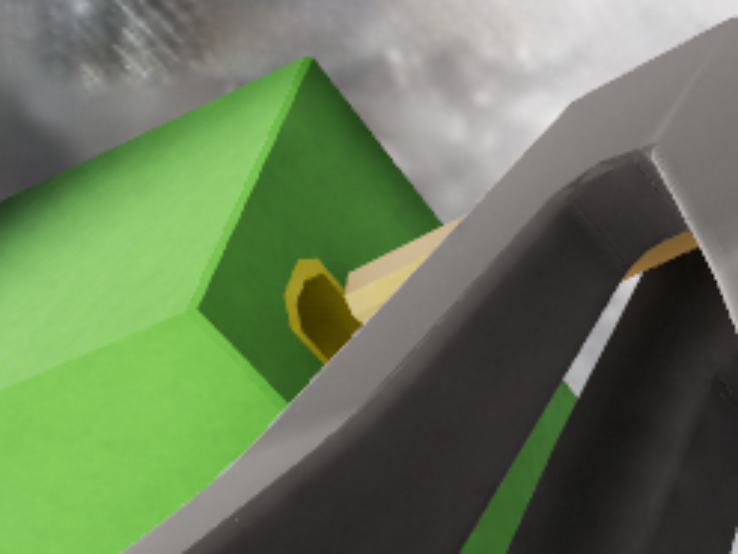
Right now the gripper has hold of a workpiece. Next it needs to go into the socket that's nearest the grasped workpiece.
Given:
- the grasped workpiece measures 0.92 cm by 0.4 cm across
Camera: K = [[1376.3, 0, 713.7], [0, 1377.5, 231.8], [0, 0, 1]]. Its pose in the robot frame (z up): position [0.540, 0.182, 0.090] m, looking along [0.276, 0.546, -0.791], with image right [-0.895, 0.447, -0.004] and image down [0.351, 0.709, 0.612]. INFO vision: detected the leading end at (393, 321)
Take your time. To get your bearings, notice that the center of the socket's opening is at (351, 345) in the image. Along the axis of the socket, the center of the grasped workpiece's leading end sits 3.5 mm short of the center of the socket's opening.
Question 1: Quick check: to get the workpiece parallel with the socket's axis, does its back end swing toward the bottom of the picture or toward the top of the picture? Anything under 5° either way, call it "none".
none
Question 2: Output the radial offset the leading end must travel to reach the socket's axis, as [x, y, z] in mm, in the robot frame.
[0.0, 0.2, 0.5]
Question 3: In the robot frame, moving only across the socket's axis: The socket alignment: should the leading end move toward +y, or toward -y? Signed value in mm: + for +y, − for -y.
0
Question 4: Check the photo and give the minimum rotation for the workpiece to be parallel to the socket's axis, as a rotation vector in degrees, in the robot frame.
[0, -2, -5]
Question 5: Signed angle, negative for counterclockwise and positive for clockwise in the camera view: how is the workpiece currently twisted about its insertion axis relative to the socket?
-9°
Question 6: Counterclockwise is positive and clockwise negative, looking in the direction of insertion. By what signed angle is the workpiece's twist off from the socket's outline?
+9°
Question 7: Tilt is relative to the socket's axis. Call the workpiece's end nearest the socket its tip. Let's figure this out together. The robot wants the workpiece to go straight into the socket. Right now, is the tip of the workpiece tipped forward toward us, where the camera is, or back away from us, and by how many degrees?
Back away from us, 5 degrees.
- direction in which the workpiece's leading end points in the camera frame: [-0.85, 0.39, 0.36]
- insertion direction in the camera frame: [-0.89, 0.35, 0.28]
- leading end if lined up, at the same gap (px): (393, 328)
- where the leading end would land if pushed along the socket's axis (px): (351, 338)
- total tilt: 6°
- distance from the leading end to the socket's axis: 1 mm
